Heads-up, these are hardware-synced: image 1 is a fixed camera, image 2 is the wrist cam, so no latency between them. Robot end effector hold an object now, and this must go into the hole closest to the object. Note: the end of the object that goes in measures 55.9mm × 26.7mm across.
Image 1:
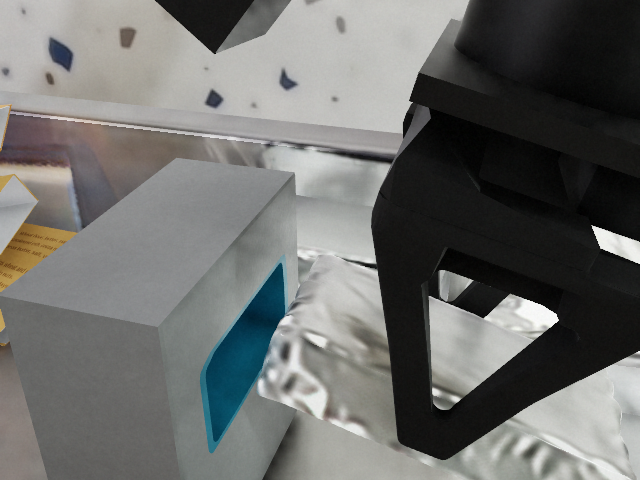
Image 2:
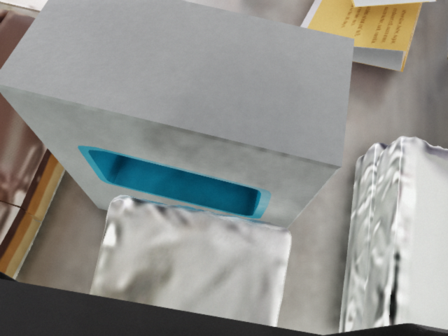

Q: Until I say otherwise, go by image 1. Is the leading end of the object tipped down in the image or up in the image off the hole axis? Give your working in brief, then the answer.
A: Leading end at (286, 313)
50 mm back along its center line: (434, 376)
If it were straight, that would be at (445, 342)
The difference has a component of 36.0 px down in the image
At about 3.34 px/mm, that's 36.0 / 3.34 = 10.8 mm
Its rear end leans asin(10.8 / 50) = 12° that way, so its leading end points up in the image
So: up

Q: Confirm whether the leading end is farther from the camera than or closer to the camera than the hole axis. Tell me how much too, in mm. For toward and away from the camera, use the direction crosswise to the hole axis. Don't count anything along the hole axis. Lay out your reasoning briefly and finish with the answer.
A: Image 1: leading end at (286, 313), hole at (251, 345)
Image 2: leading end at (204, 208), hole at (176, 186)
Let g be the gap along the axis, d the offset away from image 1's camera, and s the offset downward in image 1
s ≈ -11.6 mm
In image 1 it looks 8.9 mm out along the axis: 0.94 g + 0.34 d + 0.01 s = 8.9
In image 2 it looks 11.0 mm across the axis (right is positive): 0.88 d - 0.47 s = 11.0
Solving: g = 7.3 mm, d = 6.3 mm
So: 6.3 mm farther

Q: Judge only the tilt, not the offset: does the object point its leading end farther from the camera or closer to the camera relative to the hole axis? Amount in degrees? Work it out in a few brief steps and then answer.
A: If it were straight, the object would be seen about 72° from end-on
It's seen about 86° from end-on
Its rear end leans 86 - 72 = 14° farther from the camera, so its leading end points closer to the camera
So: 14 degrees closer

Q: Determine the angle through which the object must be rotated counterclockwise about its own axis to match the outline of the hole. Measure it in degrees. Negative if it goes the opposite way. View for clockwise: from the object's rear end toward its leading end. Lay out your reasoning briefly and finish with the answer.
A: Across its leading end, its midline runs from (275, 343) to (298, 281)
Matched to the hole, that would run from (276, 340) to (297, 284)
So it's rolled about 8° clockwise
So: 8
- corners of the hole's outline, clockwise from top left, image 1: (282, 257), (285, 329), (213, 447), (204, 365)
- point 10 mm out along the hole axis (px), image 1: (281, 351)
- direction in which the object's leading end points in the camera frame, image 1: [-0.92, -0.39, 0.07]
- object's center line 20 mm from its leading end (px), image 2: (191, 270)
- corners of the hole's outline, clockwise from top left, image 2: (84, 146), (264, 190), (251, 218), (107, 182)
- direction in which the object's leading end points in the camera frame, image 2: [0.20, -0.97, 0.13]
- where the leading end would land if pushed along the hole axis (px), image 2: (210, 188)
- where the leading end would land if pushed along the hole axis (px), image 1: (265, 309)

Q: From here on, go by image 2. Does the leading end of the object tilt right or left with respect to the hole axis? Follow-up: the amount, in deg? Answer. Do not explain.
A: 5 degrees left

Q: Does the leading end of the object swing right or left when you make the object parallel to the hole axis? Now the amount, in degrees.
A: 5 degrees right
